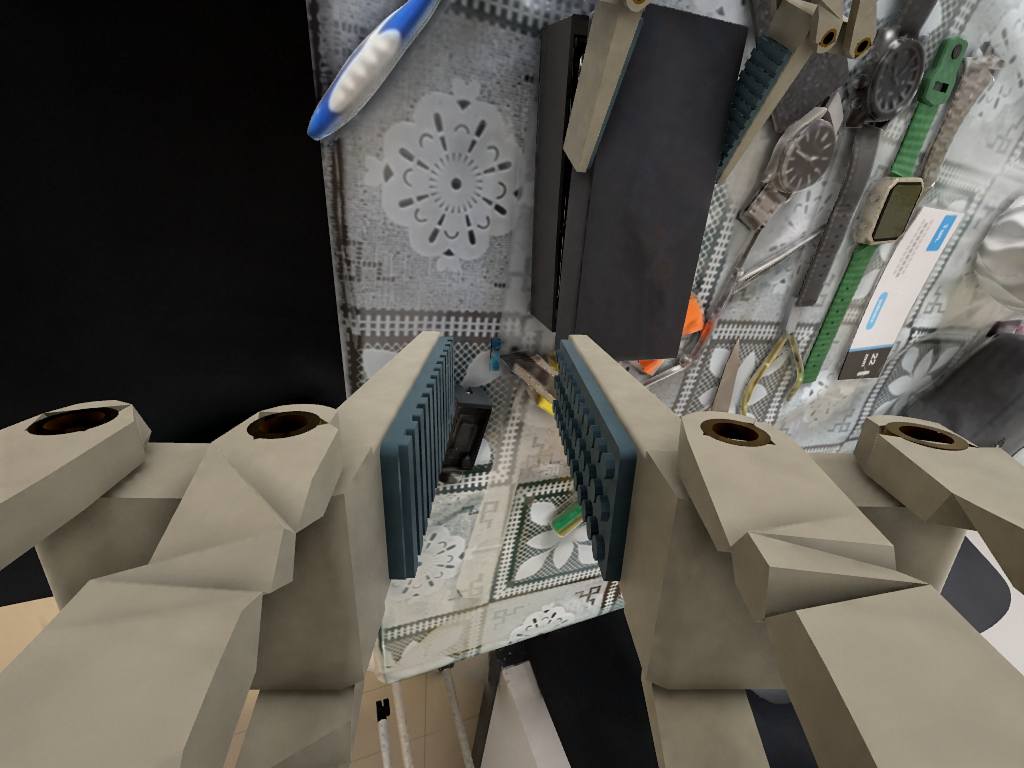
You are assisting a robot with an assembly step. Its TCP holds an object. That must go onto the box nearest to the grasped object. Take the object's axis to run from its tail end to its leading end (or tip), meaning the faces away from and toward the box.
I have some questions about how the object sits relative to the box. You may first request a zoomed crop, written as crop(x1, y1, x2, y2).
crop(340, 0, 880, 540)
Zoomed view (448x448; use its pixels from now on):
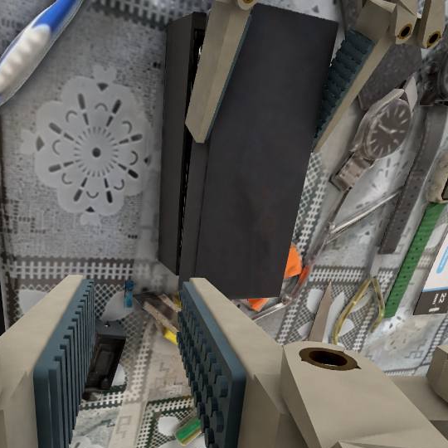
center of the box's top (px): (225, 163)
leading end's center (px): (238, 172)
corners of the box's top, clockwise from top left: (190, 10), (288, 21), (248, 266), (174, 277)
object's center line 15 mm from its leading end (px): (251, 173)
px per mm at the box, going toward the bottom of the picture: 1.7
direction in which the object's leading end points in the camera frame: [-0.31, -0.39, 0.87]
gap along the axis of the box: 11.6 mm
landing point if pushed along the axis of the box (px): (227, 169)
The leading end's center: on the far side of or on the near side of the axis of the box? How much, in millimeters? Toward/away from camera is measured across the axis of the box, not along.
3.5 mm to the far side
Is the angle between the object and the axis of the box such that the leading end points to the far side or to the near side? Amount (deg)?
4 degrees to the far side
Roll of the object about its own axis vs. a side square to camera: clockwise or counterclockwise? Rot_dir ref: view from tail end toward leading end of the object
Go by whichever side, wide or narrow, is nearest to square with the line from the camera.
counterclockwise
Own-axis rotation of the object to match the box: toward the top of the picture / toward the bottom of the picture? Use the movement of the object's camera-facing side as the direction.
down
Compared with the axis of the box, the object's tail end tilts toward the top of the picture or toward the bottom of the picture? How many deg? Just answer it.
5 degrees up
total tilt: 6 degrees
